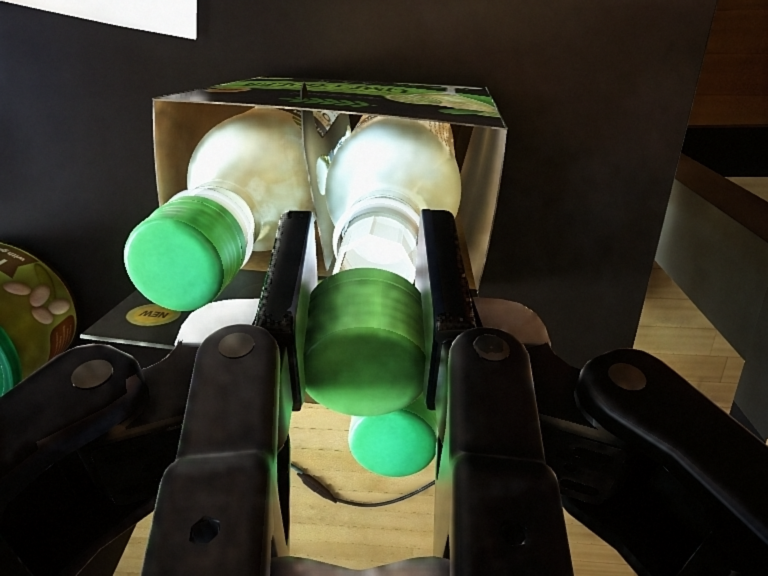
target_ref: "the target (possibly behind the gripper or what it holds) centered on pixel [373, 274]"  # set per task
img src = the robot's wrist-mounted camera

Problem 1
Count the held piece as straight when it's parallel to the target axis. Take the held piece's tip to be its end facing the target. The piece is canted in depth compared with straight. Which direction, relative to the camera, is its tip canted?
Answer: Toward the camera
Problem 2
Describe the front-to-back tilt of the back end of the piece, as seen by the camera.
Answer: Leaning away from the camera
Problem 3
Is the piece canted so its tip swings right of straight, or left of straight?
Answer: Left
